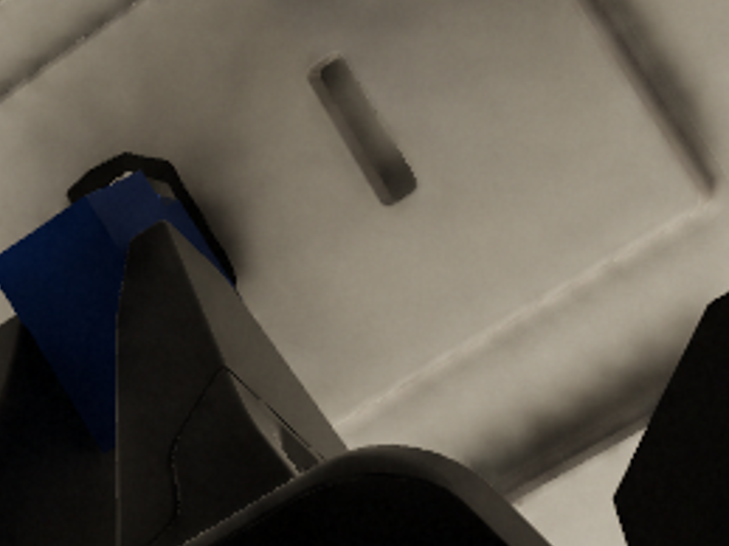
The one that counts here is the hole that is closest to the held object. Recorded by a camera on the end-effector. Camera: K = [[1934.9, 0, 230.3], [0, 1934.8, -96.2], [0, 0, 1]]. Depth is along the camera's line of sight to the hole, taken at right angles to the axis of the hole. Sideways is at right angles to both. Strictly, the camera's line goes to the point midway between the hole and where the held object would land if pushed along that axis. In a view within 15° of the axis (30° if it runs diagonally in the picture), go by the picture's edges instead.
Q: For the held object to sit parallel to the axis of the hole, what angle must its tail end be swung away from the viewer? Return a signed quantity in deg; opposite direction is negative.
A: 4.3
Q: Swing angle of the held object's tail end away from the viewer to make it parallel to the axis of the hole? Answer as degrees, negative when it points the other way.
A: 4.3
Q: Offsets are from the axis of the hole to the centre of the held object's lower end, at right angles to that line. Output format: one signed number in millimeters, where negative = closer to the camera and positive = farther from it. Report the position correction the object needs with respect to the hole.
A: 4.3
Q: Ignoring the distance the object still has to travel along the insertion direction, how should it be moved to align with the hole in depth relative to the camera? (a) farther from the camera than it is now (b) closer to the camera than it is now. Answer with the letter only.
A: a
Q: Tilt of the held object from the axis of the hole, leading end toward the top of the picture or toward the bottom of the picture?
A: Up
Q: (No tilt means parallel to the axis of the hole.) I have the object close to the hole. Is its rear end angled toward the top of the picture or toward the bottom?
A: Bottom
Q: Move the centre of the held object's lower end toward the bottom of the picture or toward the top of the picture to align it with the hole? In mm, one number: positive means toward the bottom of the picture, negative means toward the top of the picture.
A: -2.7
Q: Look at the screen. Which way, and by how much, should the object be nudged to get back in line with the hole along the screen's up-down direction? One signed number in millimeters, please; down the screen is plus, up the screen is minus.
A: -2.7 mm
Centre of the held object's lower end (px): (180, 269)
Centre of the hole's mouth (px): (157, 250)
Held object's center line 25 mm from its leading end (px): (96, 323)
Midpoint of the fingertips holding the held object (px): (110, 308)
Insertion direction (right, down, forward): [0.38, 0.03, 0.92]
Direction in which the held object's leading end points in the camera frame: [0.29, -0.02, 0.96]
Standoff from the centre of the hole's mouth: 4.9 mm
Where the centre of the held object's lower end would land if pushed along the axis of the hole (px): (199, 263)
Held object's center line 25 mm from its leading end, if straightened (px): (72, 307)
